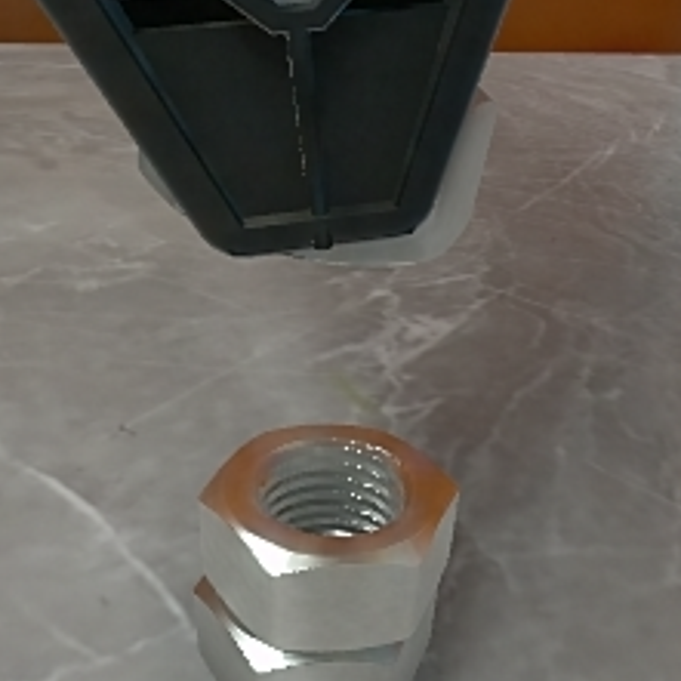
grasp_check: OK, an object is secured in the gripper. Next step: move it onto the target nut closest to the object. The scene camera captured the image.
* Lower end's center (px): (311, 212)
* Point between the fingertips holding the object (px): (302, 180)
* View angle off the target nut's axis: 53°
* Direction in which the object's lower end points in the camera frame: [-0.21, 0.82, 0.54]
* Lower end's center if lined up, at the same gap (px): (343, 215)
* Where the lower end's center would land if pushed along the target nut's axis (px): (306, 479)

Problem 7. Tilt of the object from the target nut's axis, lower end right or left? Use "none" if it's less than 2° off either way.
Left

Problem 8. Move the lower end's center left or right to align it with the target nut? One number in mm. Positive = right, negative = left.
2.6

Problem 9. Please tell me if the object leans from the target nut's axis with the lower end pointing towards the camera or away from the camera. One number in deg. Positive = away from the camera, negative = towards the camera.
-1

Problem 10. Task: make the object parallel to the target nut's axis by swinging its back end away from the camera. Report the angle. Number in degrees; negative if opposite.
-1
